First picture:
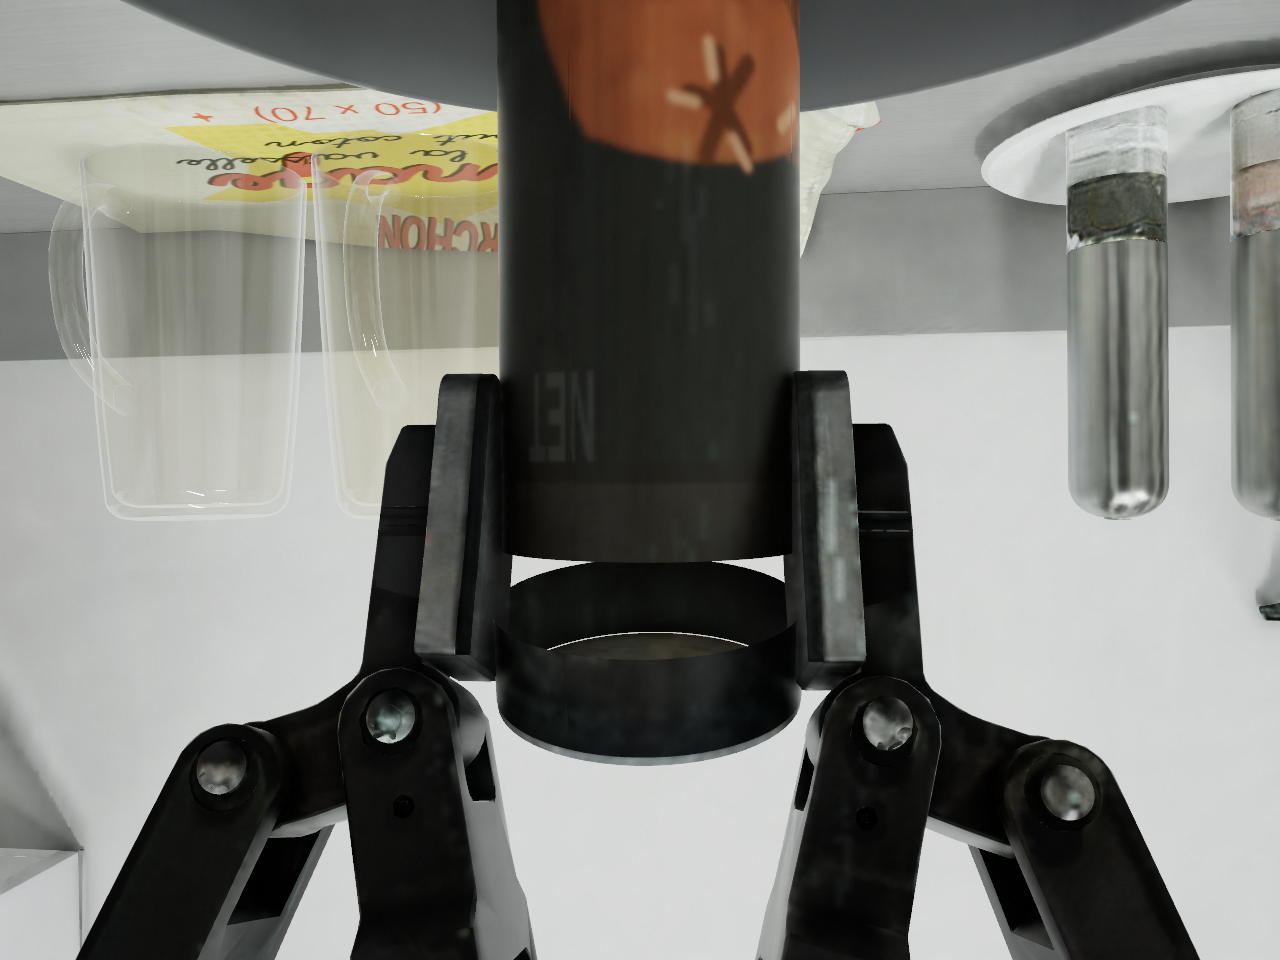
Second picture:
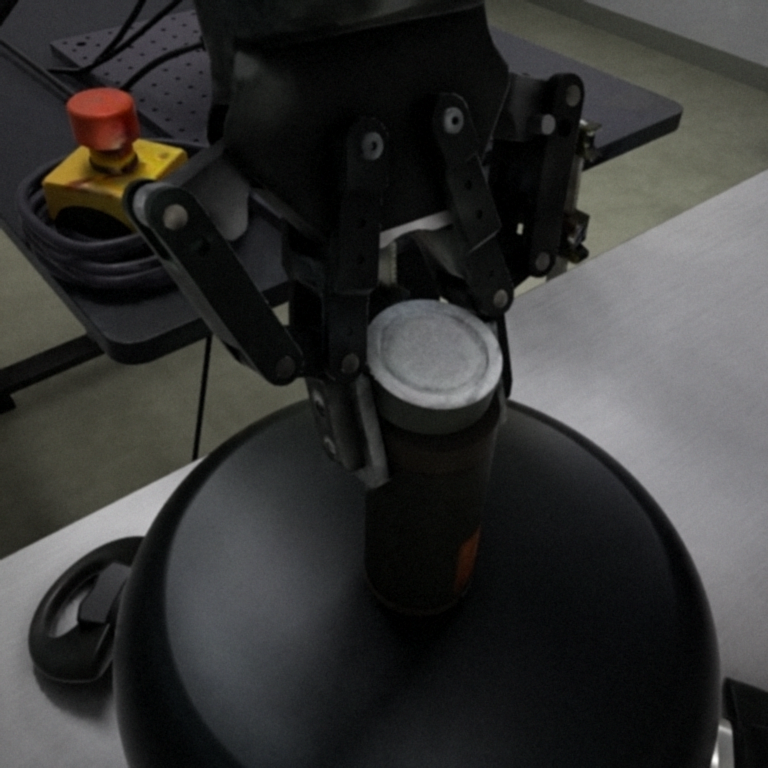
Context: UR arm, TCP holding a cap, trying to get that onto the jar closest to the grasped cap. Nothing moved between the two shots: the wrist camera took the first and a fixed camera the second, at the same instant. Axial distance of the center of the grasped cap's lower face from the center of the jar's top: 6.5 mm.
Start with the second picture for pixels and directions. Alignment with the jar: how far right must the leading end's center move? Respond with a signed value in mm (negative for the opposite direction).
+2.9
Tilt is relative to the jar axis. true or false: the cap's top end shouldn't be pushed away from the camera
false
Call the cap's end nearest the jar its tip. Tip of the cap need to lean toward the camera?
Yes
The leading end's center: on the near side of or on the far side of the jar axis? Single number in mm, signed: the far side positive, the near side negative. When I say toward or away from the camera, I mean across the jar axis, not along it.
+3.0
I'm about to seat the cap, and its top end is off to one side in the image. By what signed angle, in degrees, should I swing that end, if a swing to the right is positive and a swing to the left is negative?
-7°
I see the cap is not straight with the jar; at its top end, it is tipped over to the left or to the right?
It is tipped to the right.
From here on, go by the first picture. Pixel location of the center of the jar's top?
[650, 549]
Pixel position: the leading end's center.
[646, 601]
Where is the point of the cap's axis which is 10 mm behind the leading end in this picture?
[648, 672]
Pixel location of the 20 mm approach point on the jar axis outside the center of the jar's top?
[652, 696]
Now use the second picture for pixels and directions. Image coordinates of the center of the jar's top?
[433, 401]
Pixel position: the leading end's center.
[426, 378]
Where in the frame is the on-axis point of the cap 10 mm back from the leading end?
[432, 357]
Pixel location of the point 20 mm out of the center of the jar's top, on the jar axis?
[438, 351]
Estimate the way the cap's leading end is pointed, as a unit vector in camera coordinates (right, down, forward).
[-0.13, 0.61, 0.78]
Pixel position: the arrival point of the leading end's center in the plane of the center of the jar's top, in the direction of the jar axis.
[424, 394]
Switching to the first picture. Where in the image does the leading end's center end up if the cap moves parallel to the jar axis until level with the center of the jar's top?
[646, 551]
